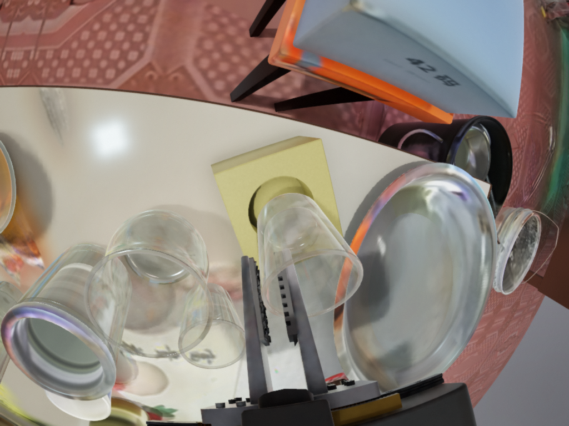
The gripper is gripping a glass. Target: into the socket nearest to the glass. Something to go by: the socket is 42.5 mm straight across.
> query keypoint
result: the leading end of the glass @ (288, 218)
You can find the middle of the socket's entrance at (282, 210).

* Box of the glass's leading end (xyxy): [256, 191, 318, 242]
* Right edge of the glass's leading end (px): (318, 217)
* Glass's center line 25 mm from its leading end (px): (298, 246)
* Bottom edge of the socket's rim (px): (282, 242)
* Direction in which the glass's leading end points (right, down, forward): [-0.21, -0.58, 0.79]
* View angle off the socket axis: 24°
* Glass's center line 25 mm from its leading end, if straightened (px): (303, 234)
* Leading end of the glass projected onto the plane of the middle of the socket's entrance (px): (284, 215)
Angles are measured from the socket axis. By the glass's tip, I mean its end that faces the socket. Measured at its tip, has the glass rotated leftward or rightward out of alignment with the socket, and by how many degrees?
Rightward, 4°
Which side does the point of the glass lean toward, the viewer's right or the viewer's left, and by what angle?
The viewer's right, 4°
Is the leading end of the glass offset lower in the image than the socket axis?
Yes
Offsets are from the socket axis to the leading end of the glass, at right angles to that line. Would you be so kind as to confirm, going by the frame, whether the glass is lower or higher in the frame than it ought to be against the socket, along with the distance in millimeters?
Lower, 3.5 mm
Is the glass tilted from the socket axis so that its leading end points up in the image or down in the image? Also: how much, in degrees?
18° up
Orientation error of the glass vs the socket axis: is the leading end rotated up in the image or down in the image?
Up
